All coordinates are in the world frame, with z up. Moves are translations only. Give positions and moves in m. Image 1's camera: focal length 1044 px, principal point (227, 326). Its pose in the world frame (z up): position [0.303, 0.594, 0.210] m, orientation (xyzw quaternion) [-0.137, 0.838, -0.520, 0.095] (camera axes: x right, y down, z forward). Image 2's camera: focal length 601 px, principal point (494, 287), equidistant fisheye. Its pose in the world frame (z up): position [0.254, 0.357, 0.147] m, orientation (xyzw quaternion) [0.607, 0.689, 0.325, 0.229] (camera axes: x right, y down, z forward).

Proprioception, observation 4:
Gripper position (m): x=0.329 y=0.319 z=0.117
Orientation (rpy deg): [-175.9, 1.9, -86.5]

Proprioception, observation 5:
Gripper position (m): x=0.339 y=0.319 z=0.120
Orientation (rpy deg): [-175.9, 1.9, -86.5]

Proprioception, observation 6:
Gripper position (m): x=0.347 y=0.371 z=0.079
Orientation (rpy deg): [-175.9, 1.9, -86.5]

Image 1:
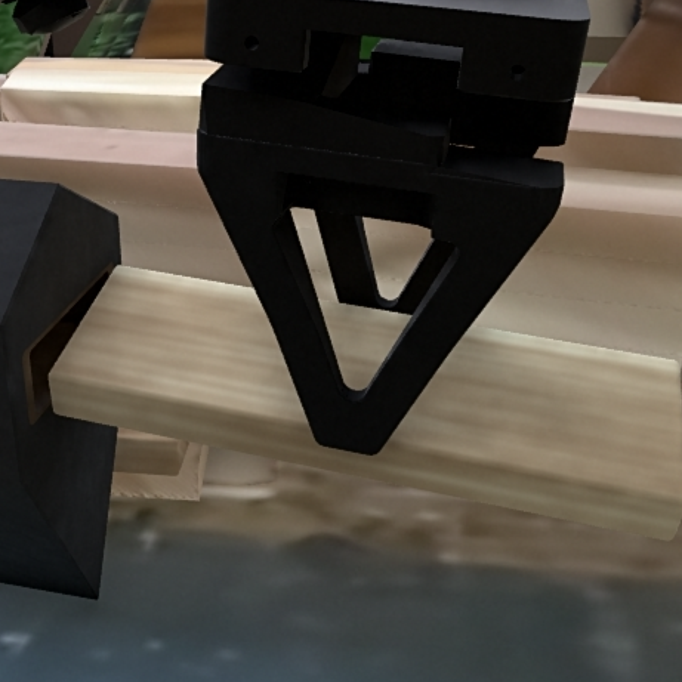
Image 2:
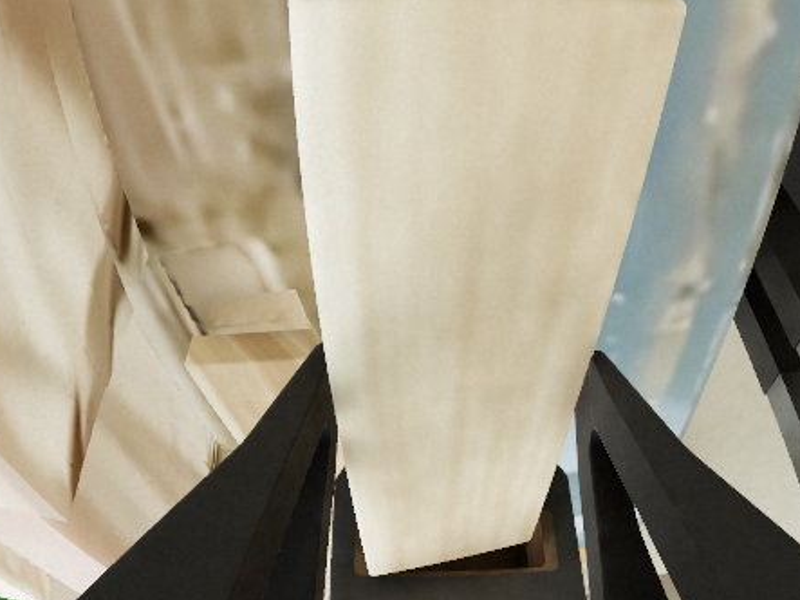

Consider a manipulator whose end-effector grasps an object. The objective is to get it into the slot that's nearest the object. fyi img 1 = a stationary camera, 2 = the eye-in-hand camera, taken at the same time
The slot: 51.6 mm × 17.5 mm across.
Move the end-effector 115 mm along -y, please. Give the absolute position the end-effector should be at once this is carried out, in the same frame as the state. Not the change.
x=0.347 y=0.256 z=0.079
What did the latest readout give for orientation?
[-175.9, 1.9, -86.5]
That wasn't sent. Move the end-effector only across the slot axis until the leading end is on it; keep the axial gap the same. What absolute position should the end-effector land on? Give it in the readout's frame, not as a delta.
x=0.347 y=0.374 z=0.079
